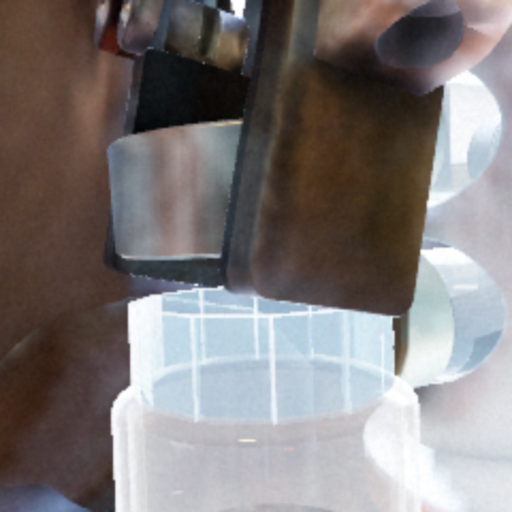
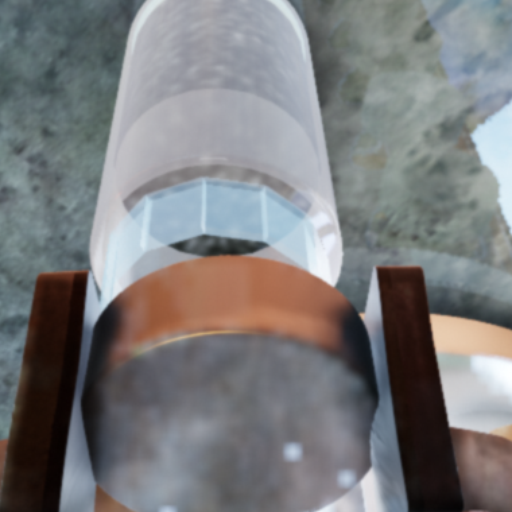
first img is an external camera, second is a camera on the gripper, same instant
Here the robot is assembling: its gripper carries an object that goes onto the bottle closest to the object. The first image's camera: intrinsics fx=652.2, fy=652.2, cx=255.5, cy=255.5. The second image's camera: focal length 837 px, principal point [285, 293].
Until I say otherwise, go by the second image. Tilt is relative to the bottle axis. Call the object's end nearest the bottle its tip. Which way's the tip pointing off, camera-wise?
Away from the camera.

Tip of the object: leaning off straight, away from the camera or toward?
Away

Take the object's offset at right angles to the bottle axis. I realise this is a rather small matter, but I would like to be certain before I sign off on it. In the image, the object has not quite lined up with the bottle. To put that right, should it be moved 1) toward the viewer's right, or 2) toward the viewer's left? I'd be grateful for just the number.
2

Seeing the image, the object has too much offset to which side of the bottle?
The right

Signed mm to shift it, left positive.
2.1 mm

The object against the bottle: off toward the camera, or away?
away

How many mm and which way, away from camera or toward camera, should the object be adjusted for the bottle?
2.4 mm toward the camera.

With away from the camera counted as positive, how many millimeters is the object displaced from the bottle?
2.4 mm
